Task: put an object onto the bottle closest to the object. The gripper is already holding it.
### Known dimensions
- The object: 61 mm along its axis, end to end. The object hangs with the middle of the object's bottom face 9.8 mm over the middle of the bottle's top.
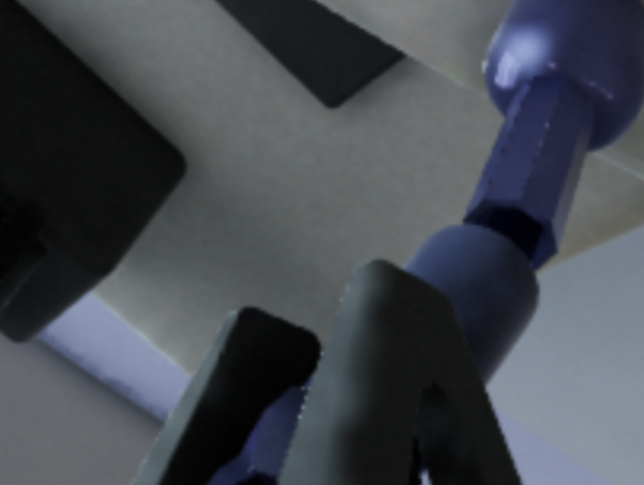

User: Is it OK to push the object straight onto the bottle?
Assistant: No. Swing the object's rear end 9 degrees right and 11 degrees farther from the camera, pivoting on its leading end. Move the object 2.1 mm right and 2.1 mm closer to the camera. Then push it straight on.
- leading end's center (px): (477, 282)
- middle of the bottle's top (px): (509, 236)
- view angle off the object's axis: 38 degrees
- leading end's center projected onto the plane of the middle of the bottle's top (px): (493, 240)
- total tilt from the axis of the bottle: 14 degrees
